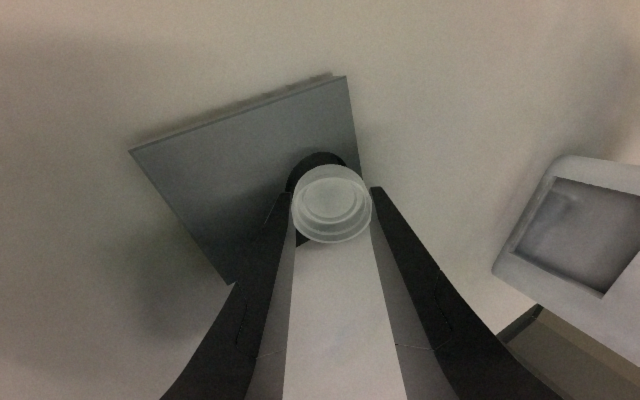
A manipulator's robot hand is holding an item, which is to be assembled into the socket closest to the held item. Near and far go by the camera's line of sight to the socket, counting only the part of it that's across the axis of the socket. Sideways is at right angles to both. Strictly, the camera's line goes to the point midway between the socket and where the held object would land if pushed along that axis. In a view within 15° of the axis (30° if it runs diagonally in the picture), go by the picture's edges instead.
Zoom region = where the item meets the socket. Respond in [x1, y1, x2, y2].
[250, 120, 390, 260]
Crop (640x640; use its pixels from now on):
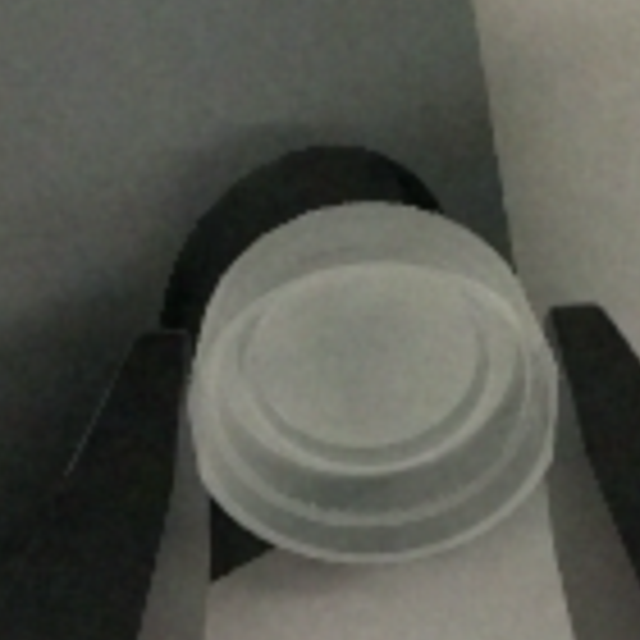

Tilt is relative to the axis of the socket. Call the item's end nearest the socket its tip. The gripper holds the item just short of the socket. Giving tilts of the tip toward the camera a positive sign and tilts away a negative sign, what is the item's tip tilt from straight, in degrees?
-15°

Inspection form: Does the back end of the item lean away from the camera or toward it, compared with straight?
The back end leans 15° toward the camera.

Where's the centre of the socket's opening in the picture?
(318, 309)

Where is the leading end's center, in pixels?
(366, 349)

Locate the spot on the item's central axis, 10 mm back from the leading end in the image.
(372, 416)

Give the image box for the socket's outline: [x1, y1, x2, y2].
[162, 146, 455, 456]

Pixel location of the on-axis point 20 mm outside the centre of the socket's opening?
(429, 393)

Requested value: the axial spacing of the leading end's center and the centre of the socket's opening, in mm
10.5 mm

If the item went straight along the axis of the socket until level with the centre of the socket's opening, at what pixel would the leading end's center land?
(312, 309)
